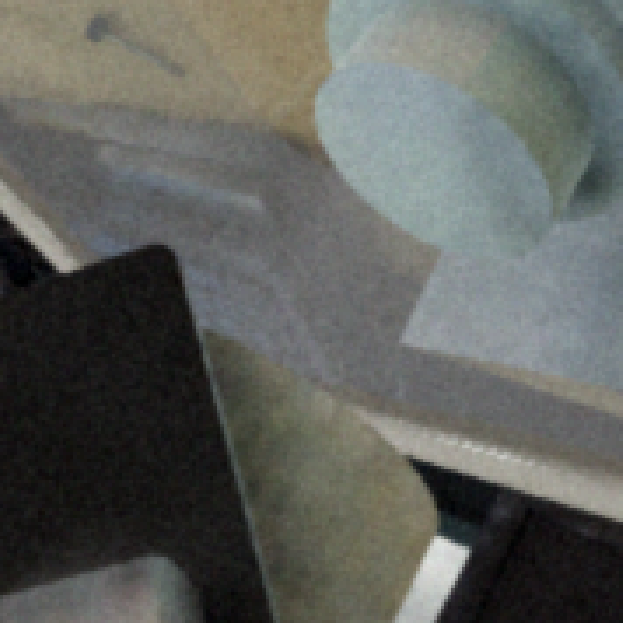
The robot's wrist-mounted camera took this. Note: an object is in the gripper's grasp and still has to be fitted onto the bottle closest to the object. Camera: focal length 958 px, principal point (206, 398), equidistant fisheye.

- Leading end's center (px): (235, 436)
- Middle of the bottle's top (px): (429, 167)
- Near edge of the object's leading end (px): (284, 362)
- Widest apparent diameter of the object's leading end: 445 px
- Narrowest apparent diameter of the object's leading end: 144 px
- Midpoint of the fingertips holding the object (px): (130, 437)
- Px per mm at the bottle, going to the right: 9.7
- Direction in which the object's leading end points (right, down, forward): [0.47, -0.82, 0.33]
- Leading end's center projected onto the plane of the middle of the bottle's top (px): (421, 172)
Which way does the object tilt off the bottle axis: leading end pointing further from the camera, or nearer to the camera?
Further
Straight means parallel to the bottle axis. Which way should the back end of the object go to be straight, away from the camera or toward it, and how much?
Away from the camera, 4 degrees.
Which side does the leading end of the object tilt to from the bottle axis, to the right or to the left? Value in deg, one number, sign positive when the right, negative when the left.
-6
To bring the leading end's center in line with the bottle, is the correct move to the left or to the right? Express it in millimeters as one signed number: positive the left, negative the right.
-0.4
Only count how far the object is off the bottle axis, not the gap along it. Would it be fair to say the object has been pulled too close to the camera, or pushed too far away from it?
pushed
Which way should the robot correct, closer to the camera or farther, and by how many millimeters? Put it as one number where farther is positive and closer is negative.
-1.7 mm
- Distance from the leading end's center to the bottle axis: 1.7 mm
